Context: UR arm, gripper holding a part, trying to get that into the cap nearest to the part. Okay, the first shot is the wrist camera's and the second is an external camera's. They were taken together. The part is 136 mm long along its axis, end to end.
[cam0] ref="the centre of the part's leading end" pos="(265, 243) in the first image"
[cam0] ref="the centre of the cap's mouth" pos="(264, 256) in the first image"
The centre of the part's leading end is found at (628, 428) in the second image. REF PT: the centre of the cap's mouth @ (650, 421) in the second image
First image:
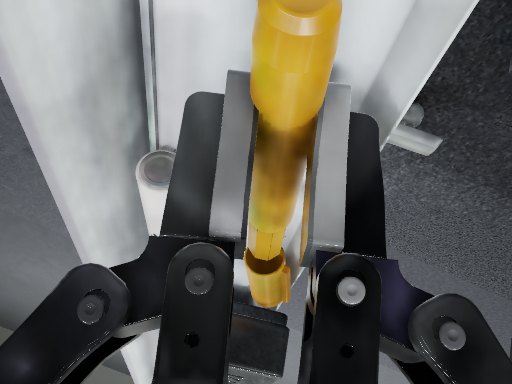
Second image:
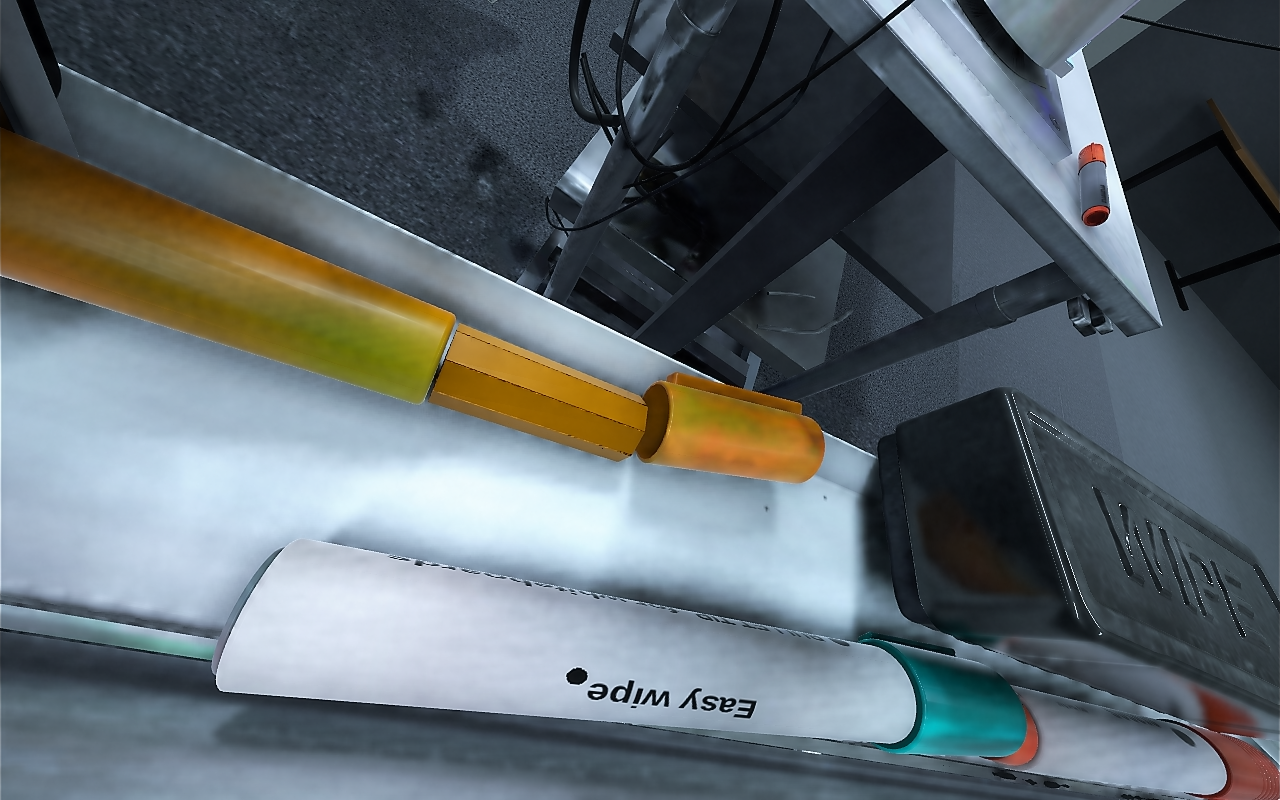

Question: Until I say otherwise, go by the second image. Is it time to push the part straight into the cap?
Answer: No. Tilt the part's tail end 8° toward the bottom of the picture and 4° away from the viewer, pivoting on its leading end. Shift the part 2.2 mm toward the top of the picture and 3.6 mm toward the viewer. Then push it straight in.

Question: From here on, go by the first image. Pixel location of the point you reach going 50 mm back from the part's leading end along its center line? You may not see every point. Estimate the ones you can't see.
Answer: (272, 194)

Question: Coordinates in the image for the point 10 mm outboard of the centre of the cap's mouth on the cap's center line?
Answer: (263, 245)

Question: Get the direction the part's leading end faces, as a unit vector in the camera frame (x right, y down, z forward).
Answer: [-0.03, 0.39, 0.92]

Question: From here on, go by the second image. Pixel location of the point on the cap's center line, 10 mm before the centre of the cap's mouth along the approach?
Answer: (602, 411)

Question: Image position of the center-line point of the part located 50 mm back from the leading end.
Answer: (341, 325)

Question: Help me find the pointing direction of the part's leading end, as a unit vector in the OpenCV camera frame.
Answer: [0.84, 0.33, 0.43]

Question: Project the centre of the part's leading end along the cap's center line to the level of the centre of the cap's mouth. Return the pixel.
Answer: (640, 430)

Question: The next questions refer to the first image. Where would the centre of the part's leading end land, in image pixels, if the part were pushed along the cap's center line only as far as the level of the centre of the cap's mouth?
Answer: (265, 246)

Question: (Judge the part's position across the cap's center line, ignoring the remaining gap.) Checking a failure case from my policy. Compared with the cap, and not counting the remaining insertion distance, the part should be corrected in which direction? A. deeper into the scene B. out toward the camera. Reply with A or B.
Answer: B

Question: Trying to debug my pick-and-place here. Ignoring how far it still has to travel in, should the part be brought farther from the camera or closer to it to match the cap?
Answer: Closer

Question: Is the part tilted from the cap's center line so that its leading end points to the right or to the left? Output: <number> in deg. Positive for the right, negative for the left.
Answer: -4

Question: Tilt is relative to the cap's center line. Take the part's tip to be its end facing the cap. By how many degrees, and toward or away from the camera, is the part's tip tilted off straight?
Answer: 8 degrees, away from the camera.

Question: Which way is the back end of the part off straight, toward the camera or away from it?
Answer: Toward the camera, by 8°.
